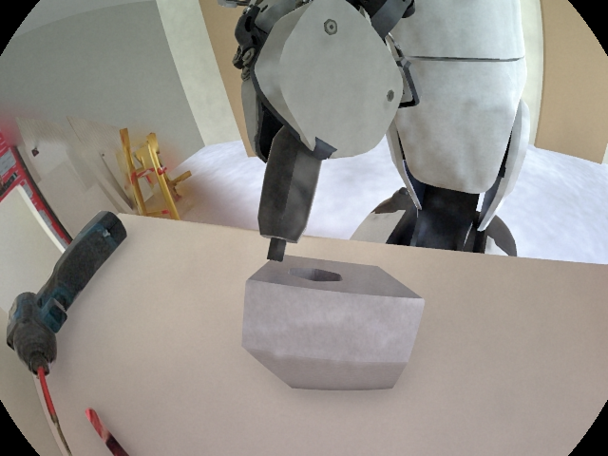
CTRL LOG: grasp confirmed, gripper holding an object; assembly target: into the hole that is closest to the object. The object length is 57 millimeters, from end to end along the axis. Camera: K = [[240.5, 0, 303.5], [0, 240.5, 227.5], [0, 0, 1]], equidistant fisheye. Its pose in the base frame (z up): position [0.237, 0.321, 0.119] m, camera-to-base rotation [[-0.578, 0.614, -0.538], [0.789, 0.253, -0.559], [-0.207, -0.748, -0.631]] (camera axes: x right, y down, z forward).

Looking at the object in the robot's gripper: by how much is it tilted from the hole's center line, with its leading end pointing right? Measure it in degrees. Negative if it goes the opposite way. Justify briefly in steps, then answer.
Leading end at (274, 260)
30 mm back along its center line: (293, 173)
If it were straight, that would be at (286, 166)
The difference has a component of 5.8 px right
At about 3.04 px/mm, that's 5.8 / 3.04 = 1.9 mm
Its back end leans asin(1.9 / 30) = 4° that way, so its leading end points left
=> -4
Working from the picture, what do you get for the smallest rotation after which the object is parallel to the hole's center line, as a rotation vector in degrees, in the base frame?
[-4, 11, -1]
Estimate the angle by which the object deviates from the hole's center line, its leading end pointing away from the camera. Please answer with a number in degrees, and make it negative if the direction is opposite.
-12
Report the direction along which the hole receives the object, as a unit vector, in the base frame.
[0.66, 0.13, -0.74]
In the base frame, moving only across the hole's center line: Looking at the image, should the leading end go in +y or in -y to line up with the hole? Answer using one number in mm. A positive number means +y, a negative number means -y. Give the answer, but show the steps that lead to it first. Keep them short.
Move right ≈ 13.6 mm, along [-0.50, 0.81, -0.31]
Move away from the camera ≈ 3.9 mm, along [-0.55, -0.57, -0.60]
y: 13.6 × 0.81 + 3.9 × -0.57 = 8.8 mm
=> 8.8
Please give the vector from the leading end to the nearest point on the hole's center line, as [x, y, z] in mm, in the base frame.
[-9.0, 8.8, -6.5]
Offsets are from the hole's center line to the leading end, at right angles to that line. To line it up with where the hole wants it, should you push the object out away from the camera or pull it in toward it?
Push out
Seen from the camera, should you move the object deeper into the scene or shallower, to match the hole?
Deeper
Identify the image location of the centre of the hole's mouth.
(315, 274)
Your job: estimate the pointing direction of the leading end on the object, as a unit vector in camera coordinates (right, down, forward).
[-0.18, 0.97, -0.17]
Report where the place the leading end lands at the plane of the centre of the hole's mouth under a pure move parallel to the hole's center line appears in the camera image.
(273, 271)
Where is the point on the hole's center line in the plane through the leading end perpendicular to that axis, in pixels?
(316, 264)
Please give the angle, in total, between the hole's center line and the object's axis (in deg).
12
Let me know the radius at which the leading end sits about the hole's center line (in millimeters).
14.1
